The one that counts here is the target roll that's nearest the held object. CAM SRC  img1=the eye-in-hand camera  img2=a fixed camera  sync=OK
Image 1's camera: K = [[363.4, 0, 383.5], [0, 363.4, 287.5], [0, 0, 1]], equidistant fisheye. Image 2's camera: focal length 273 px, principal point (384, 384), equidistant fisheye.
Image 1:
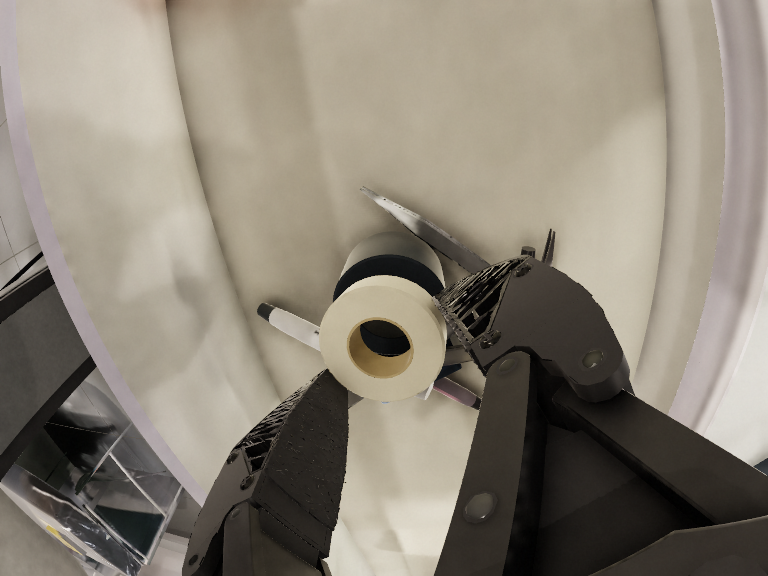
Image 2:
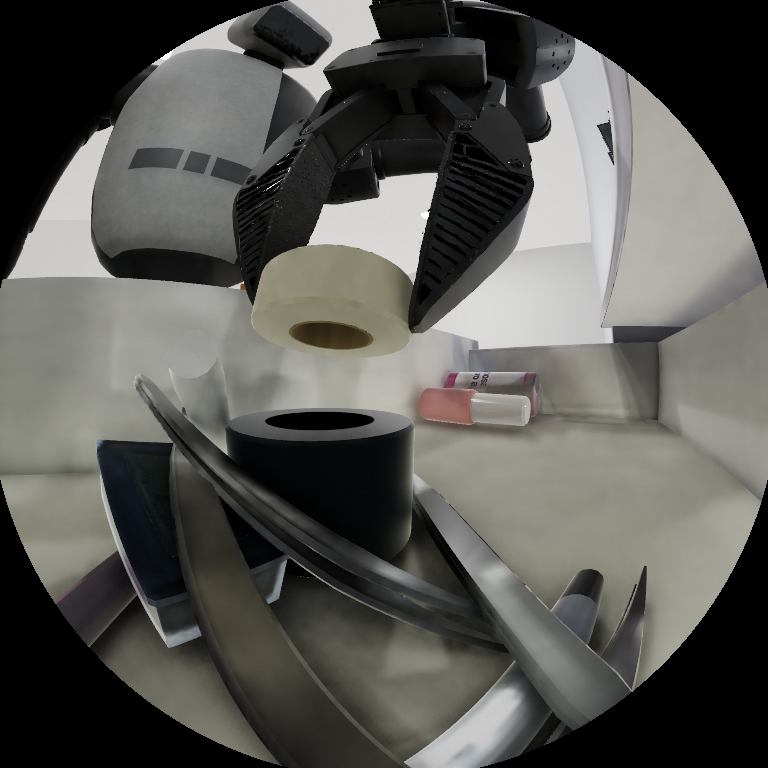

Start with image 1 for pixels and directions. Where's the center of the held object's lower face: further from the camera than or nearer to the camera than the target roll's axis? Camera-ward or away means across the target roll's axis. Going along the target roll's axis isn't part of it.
Nearer
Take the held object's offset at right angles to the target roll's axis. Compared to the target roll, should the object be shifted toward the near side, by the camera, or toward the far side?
Toward the far side, 3.5 mm.
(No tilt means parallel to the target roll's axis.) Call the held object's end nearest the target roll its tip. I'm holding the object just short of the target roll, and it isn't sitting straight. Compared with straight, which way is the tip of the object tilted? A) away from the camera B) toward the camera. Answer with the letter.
A
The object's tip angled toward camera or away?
away
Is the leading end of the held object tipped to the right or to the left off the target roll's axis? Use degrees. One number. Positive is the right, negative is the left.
8
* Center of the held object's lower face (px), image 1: (387, 331)
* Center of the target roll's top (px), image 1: (389, 309)
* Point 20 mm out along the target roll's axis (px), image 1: (386, 333)
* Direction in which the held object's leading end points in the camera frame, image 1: [0.19, -0.28, 0.94]
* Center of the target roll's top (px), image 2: (319, 418)
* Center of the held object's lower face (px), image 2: (330, 337)
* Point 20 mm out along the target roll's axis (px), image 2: (319, 349)
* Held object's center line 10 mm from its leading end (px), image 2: (334, 306)
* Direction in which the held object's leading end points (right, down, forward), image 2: [-0.06, 0.98, -0.17]
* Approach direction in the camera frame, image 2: [0.00, 1.00, 0.04]
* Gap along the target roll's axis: 23.5 mm
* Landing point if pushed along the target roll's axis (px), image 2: (330, 418)
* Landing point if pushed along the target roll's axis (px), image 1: (390, 303)
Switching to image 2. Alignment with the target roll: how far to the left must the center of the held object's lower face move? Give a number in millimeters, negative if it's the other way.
3.3
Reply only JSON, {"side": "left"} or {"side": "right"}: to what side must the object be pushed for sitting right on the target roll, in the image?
{"side": "left"}
